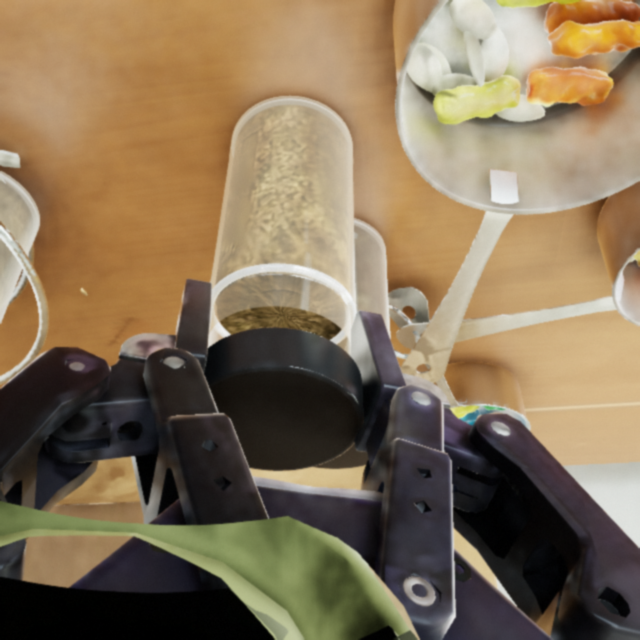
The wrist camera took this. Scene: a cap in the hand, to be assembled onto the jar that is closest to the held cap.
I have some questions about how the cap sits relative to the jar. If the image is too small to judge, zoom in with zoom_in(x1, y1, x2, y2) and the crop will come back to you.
zoom_in(180, 160, 430, 410)
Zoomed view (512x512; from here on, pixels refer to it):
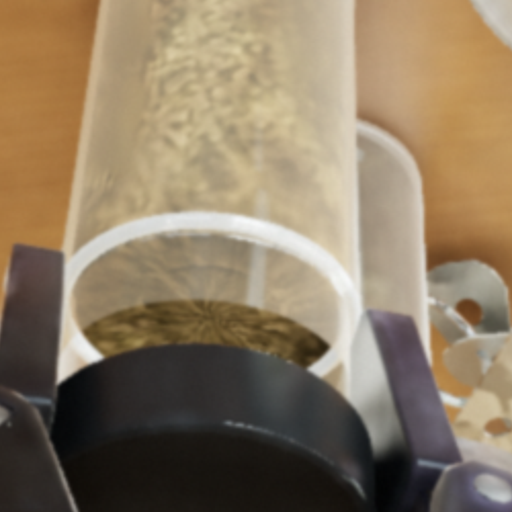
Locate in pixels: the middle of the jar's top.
[207, 325]
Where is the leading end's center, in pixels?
[199, 461]
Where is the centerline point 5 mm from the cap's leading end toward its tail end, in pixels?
[197, 492]
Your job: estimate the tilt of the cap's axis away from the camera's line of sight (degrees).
51
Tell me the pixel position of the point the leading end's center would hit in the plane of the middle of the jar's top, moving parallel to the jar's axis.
[208, 316]
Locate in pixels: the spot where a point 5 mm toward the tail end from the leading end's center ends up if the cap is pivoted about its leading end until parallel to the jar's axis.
[197, 495]
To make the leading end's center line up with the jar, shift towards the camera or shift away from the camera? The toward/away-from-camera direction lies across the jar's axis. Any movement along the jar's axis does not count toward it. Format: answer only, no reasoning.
away
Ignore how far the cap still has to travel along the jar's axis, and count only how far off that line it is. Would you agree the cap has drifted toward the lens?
Yes
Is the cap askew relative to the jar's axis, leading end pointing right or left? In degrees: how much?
1° left
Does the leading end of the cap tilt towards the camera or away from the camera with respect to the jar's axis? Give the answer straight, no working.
away
